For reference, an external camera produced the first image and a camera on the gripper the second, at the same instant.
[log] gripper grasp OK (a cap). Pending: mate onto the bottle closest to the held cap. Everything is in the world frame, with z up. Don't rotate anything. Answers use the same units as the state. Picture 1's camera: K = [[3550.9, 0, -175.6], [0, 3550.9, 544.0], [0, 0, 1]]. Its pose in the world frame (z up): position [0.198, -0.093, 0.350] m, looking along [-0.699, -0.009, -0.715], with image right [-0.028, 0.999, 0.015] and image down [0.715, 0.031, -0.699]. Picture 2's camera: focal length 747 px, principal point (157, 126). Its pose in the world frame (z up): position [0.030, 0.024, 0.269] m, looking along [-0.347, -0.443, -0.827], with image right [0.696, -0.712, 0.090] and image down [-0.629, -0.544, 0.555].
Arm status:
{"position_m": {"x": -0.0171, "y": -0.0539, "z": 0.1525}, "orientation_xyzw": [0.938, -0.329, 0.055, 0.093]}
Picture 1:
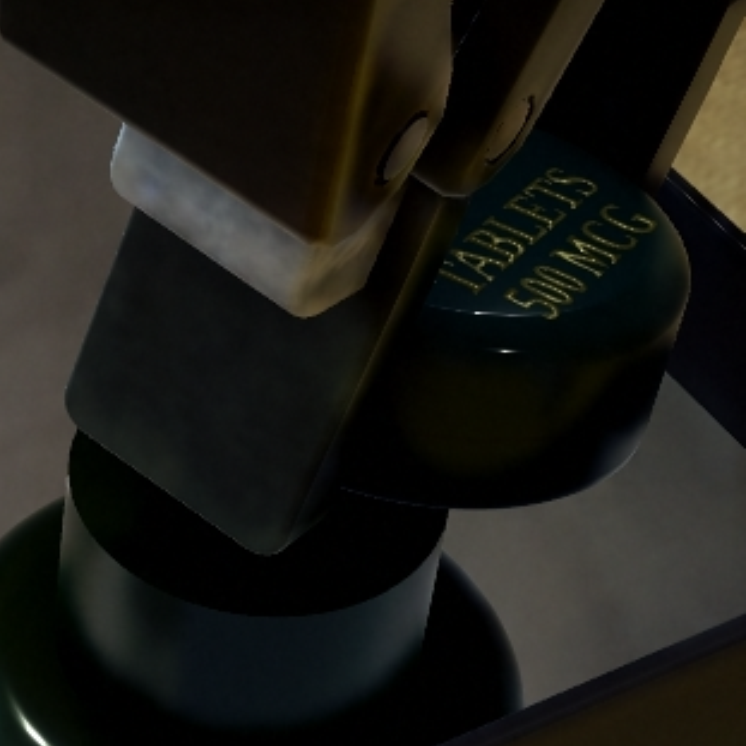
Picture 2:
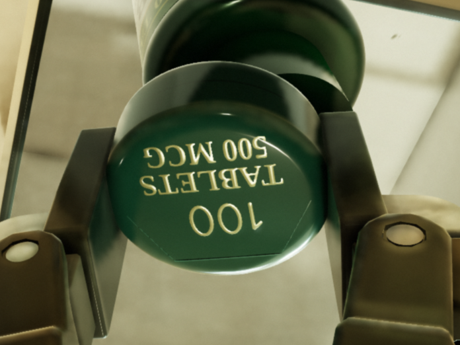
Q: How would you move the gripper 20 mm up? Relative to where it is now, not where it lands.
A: {"x": 0.0000, "y": 0.0000, "z": 0.0200}
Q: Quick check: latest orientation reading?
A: [0.938, -0.329, 0.055, 0.093]
